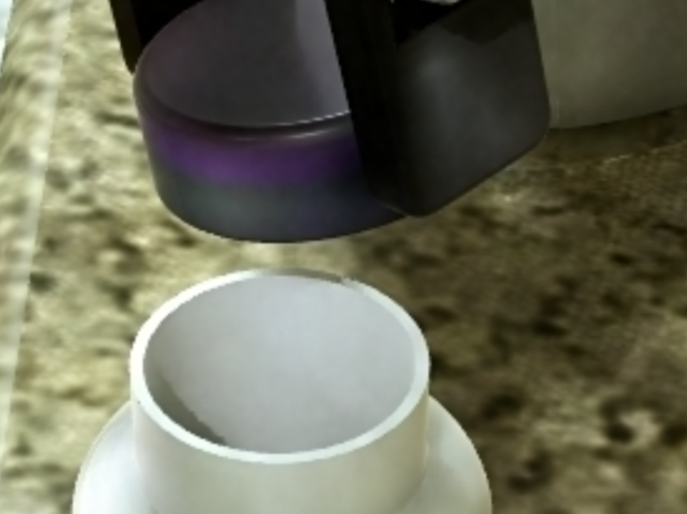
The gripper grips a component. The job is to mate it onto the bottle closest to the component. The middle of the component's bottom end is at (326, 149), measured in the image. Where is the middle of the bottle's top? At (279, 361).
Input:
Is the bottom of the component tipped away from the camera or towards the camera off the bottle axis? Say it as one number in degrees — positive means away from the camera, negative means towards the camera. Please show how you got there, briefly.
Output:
Bottom at (326, 149)
10 mm back along its center line: (311, 71)
If it were straight, that would be at (326, 74)
The difference has a component of 5.5 px away from the camera
At about 5.19 px/mm, that's 5.5 / 5.19 = 1.1 mm
Its back end leans asin(1.1 / 10) = 6° that way, so its bottom points towards the camera
=> -6
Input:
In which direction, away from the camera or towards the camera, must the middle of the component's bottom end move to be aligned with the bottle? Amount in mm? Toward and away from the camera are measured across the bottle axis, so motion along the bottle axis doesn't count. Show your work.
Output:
Bottom at (326, 149), bottle at (279, 361)
Gap along the axis ≈ 19.7 mm
Pushed straight on, it lands at (326, 286)
Its miss has a component of 74.8 px away from the camera
Scale that way ≈ 5.55 px/mm
Offset = 74.8 / 5.55 = 13.5 mm
=> Towards, 13.5 mm
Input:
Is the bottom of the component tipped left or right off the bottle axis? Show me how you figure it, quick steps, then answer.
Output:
Bottom at (326, 149)
10 mm back along its center line: (311, 71)
If it were straight, that would be at (326, 74)
The difference has a component of 15.7 px left
At about 9.11 px/mm, that's 15.7 / 9.11 = 1.7 mm
Its back end leans asin(1.7 / 10) = 10° that way, so its bottom points right
=> Right
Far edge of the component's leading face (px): (328, 64)
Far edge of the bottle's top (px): (279, 267)
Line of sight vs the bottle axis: 50°
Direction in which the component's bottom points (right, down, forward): [0.20, 0.80, 0.56]
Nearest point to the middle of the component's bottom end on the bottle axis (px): (277, 223)
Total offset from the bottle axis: 14.6 mm
